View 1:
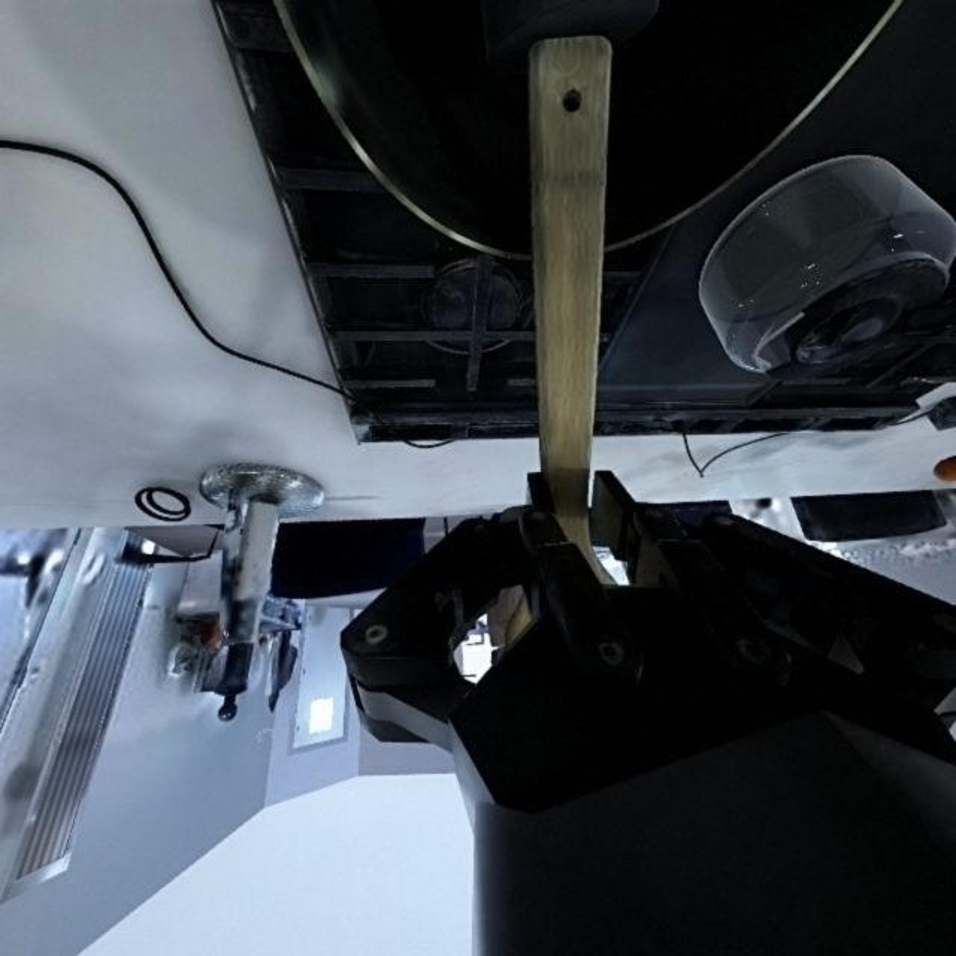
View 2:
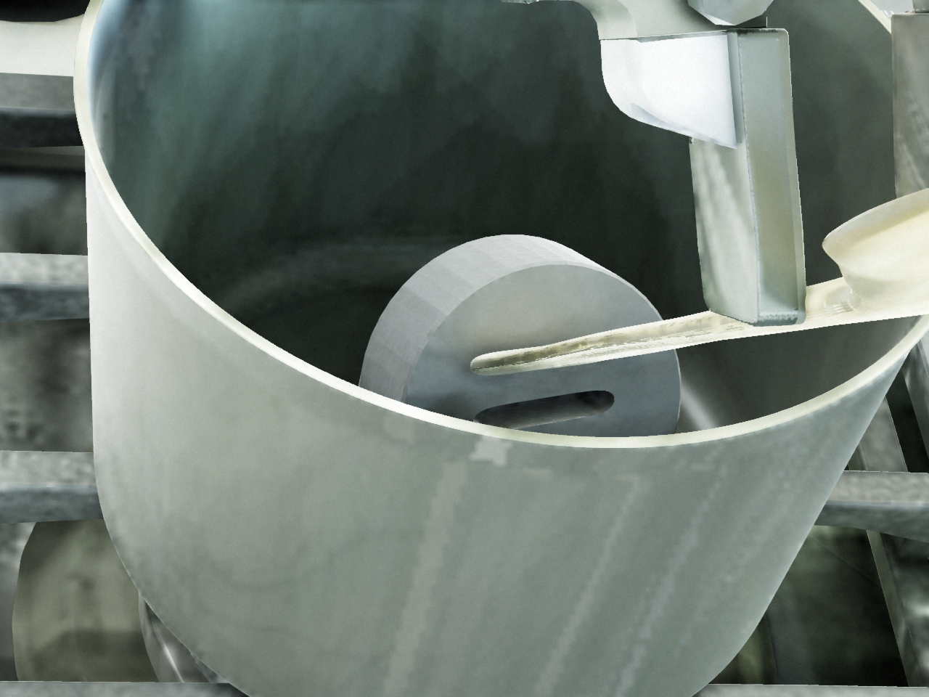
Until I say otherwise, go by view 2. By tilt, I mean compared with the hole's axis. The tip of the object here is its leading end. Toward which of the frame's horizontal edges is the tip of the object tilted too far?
Toward the bottom edge
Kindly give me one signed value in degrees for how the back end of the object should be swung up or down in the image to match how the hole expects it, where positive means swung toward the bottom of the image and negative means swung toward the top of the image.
+20°
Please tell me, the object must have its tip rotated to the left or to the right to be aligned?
To the left.
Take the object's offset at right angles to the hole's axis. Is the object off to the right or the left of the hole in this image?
The left
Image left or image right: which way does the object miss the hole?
Image left
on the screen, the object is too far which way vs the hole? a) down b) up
b
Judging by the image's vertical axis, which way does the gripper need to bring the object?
Down
